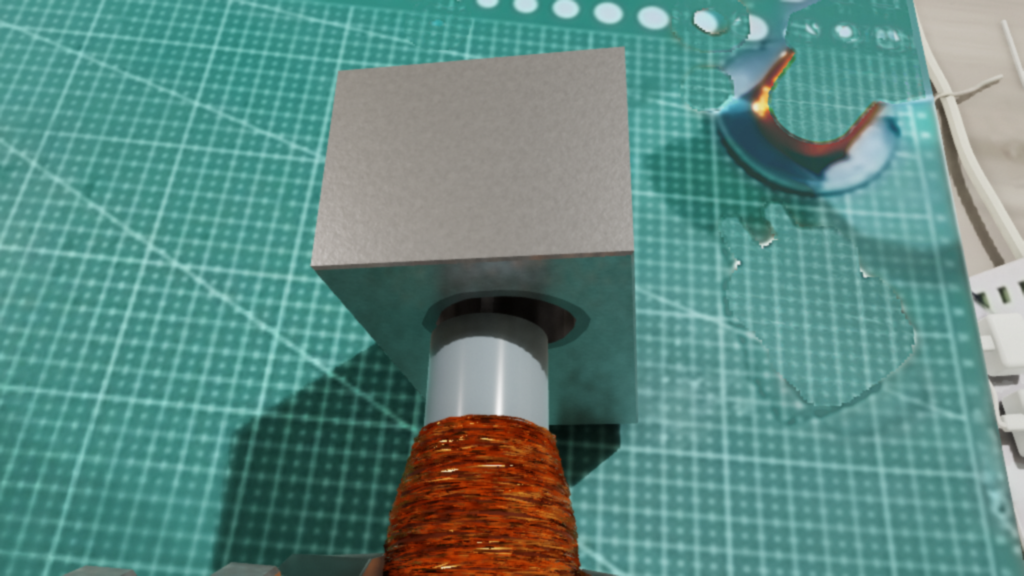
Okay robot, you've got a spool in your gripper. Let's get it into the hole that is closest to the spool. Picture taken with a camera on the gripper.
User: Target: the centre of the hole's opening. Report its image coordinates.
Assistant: (505, 323)

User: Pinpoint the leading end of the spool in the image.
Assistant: (489, 340)

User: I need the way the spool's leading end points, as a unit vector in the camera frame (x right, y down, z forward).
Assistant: [0.02, -0.86, 0.51]

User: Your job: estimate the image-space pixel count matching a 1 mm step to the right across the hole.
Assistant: 4.7

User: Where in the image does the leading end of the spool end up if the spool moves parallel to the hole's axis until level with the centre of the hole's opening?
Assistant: (490, 322)

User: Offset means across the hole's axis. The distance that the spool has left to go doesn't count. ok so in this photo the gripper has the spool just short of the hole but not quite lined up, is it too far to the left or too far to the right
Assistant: too far to the left

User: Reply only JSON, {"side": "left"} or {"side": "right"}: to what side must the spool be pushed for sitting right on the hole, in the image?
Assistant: {"side": "right"}

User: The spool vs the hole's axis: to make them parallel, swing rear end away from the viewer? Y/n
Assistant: Yes

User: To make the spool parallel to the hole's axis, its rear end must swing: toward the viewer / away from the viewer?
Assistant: Away

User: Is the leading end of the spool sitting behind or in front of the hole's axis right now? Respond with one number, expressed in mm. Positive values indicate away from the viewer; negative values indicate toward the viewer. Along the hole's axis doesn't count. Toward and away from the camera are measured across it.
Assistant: 0

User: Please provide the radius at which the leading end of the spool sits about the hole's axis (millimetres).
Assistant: 3 mm
